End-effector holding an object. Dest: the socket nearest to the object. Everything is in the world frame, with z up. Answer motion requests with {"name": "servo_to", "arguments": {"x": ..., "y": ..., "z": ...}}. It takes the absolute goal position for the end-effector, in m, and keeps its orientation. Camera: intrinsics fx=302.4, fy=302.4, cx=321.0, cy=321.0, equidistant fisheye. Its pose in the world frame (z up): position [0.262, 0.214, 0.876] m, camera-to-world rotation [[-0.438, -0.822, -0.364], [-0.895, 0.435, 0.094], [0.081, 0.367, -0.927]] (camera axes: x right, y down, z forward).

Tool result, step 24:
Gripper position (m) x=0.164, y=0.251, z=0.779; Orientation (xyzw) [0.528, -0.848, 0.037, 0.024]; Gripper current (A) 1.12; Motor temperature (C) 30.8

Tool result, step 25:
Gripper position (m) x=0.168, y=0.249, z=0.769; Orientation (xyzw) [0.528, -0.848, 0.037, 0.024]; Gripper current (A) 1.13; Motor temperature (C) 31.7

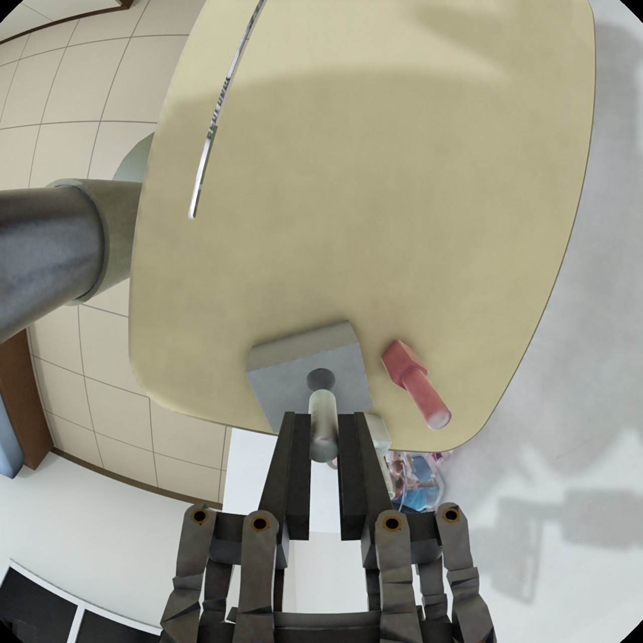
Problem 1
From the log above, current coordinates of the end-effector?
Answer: x=0.168, y=0.249, z=0.769
